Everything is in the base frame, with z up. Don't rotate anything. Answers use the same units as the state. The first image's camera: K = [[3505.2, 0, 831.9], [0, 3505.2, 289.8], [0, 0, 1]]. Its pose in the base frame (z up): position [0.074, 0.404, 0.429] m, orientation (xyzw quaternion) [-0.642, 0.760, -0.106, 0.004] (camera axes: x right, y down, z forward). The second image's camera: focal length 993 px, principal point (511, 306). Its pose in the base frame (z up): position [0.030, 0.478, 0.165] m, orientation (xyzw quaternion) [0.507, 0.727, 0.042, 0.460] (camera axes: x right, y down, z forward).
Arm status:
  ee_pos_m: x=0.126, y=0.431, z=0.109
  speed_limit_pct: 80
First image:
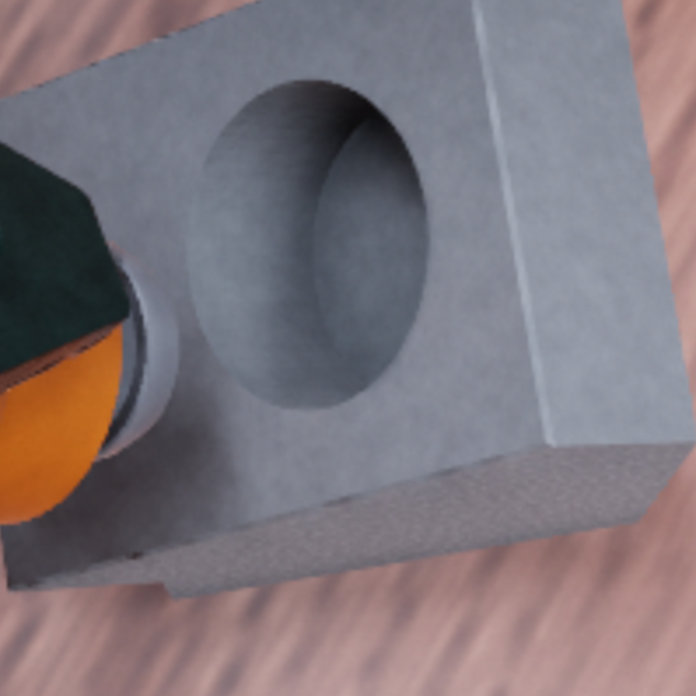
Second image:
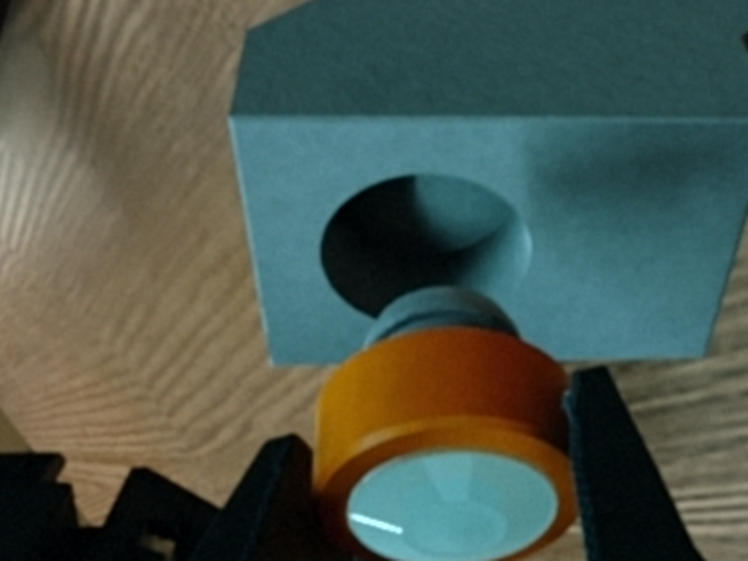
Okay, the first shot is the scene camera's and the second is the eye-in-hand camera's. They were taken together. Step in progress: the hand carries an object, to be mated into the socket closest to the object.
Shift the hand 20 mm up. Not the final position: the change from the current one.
x=0.000, y=0.000, z=0.020
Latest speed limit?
80%
